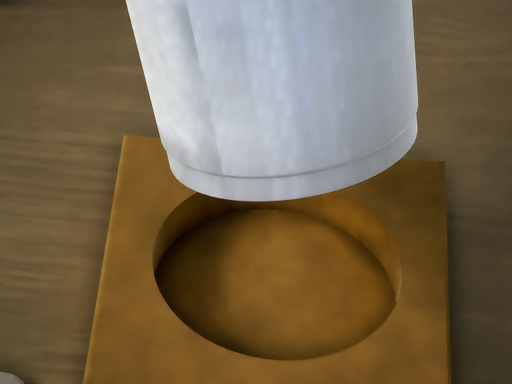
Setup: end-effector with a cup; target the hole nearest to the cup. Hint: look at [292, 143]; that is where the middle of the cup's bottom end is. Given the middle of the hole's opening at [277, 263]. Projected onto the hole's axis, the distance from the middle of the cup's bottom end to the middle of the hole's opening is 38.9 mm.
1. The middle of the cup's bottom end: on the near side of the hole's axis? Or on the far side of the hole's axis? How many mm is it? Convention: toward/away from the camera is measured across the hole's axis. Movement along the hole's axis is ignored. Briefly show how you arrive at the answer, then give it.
Bottom at [292, 143], hole at [277, 263]
Gap along the axis ≈ 38.9 mm
Pushed straight in, it lands at [282, 247]
Its miss has a component of 16.1 px to the far side
Scale that way ≈ 2.7 px/mm
Offset = 16.1 / 2.7 = 6.0 mm
Answer: 6.0 mm to the far side
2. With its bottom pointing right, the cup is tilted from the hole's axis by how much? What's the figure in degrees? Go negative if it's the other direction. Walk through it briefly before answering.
Bottom at [292, 143]
30 mm back along its center line: [274, 35]
If it were straight, that would be at [301, 54]
The difference has a component of 29.3 px left
At about 4.07 px/mm, that's 29.3 / 4.07 = 7.2 mm
Its tail end leans asin(7.2 / 30) = 14° that way, so its bottom points right
Answer: 14
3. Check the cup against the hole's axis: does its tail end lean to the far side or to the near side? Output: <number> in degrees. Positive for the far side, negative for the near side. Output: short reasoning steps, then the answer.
If it were straight, the cup would be seen about 47° from end-on
It's seen about 65° from end-on
Its tail end leans 65 - 47 = 18° to the far side, so its bottom points to the near side
Answer: 18
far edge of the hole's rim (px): [286, 175]
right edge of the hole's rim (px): [402, 276]
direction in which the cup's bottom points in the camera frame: [0.16, 0.88, 0.44]
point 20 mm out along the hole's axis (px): [282, 211]
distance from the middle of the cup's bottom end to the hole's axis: 6.0 mm
